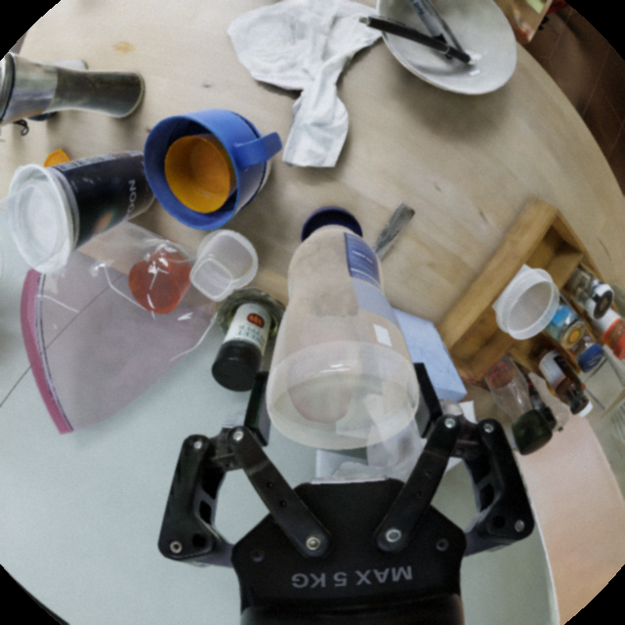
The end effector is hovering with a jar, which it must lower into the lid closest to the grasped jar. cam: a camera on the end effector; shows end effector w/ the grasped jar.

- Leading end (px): (333, 251)
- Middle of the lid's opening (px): (331, 238)
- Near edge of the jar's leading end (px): (330, 224)
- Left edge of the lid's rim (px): (302, 241)
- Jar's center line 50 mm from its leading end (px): (335, 275)
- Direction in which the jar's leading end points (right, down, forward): [0.03, -0.61, 0.79]

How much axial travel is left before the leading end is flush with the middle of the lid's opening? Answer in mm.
Hard to tell at this size: roughly 3 to 34 mm. A closer look would help.
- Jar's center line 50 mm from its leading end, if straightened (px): (335, 271)
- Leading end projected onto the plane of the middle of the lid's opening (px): (332, 249)

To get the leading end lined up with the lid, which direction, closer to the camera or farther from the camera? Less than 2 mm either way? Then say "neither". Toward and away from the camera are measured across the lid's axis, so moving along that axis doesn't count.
Closer

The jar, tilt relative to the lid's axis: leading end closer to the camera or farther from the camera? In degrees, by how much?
Closer, 4 degrees

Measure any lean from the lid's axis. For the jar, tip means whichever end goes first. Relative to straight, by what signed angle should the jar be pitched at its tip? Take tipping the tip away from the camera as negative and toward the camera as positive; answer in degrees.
-4°

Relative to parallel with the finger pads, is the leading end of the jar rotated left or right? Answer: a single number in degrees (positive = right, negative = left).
0

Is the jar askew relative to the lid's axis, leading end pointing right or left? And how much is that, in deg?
0 degrees
